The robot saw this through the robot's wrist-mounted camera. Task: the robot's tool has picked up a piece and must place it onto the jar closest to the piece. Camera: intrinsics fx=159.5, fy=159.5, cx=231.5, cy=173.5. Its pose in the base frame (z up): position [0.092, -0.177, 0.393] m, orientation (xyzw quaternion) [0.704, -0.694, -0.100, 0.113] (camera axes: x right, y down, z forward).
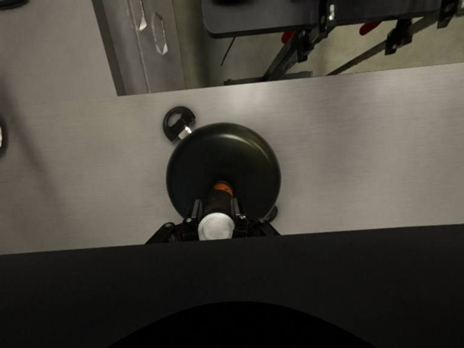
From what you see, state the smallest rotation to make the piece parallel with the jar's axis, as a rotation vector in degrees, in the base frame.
[-4, -5, 0]
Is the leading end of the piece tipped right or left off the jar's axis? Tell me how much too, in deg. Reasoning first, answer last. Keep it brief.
Leading end at [216, 224]
10 mm back along its center line: [216, 229]
If it were straight, that would be at [216, 229]
The difference has a component of 0.6 px right
At about 0.91 px/mm, that's 0.6 / 0.91 = 0.7 mm
Its back end leans asin(0.7 / 10) = 4° that way, so its leading end points left
Answer: Left, 4°
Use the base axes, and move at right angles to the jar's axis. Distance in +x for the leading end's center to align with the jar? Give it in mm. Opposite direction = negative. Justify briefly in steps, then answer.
Move right ≈ 1.0 mm, along [-0.11, -0.99, 0.00]
Move away from the camera ≈ 10.3 mm, along [-0.99, 0.11, 0.00]
x: 1.0 × -0.11 + 10.3 × -0.99 = -10.3 mm
Answer: -10.3
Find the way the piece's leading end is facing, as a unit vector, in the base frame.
[-0.09, 0.08, -0.99]
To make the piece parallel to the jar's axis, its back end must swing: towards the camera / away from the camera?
Away
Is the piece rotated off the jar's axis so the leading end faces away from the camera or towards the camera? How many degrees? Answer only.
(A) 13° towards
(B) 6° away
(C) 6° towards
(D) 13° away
B
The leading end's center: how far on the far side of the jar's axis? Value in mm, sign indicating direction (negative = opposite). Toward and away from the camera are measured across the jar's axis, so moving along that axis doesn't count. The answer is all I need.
-10.3
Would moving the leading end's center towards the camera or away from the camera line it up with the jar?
Away
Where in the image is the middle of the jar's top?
[218, 216]
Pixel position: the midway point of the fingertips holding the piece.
[216, 204]
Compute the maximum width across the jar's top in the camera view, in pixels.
29 px
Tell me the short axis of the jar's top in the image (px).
26 px
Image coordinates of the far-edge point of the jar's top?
[217, 229]
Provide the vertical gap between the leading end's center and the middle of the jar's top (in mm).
31.5 mm
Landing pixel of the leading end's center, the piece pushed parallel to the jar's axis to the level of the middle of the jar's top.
[218, 210]
